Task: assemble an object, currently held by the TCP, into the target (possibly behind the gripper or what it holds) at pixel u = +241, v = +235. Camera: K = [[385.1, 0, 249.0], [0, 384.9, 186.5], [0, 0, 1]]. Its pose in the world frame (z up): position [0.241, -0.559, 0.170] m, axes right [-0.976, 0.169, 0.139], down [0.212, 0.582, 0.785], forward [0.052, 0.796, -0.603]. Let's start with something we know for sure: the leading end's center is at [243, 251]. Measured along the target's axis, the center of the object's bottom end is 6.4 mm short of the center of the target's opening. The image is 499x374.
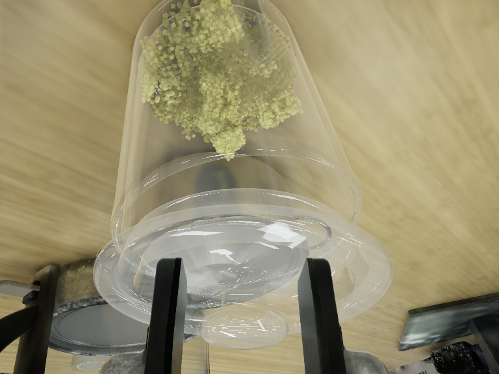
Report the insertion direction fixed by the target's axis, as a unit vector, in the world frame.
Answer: [0.00, 0.00, -1.00]
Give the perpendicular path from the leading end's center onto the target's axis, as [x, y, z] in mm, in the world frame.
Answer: [-0.1, -0.4, 0.0]
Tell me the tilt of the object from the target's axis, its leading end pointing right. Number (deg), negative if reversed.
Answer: 7
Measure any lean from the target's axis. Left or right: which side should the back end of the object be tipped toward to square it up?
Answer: Right
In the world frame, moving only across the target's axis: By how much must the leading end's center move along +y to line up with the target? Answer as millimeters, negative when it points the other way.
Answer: 0
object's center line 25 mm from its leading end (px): [244, 326]
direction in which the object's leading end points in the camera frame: [-0.01, -0.80, 0.60]
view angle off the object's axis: 63 degrees
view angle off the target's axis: 60 degrees
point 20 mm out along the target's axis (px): [249, 289]
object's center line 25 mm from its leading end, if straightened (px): [254, 325]
